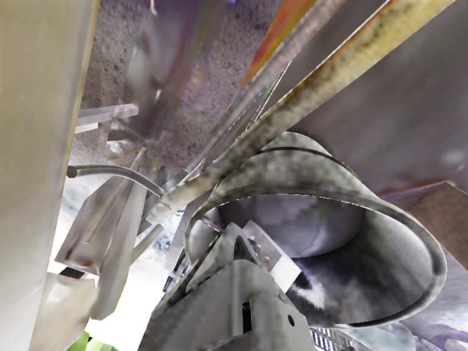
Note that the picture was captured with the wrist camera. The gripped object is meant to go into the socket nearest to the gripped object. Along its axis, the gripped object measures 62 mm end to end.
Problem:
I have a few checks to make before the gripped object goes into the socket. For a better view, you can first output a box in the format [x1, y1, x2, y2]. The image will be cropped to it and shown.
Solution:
[190, 200, 290, 300]
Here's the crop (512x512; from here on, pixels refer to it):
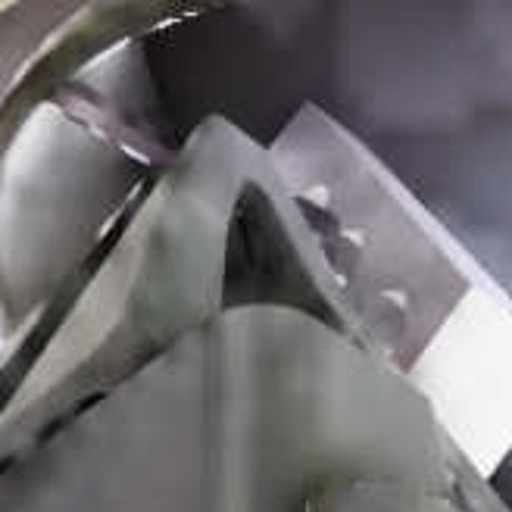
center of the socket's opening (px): [339, 260]
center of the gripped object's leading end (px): [320, 244]
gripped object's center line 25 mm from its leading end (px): [221, 186]
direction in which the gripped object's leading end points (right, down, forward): [0.74, 0.57, 0.35]
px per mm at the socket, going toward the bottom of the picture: 5.3
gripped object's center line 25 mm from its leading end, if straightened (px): [219, 166]

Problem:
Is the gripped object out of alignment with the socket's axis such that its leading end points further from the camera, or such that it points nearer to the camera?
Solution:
further

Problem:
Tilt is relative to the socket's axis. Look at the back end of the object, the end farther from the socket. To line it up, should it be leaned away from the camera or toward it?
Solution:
Away

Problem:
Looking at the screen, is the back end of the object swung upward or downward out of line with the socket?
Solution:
downward

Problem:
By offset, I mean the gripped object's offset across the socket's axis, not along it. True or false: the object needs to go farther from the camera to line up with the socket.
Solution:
True
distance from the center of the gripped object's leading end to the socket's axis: 8.0 mm
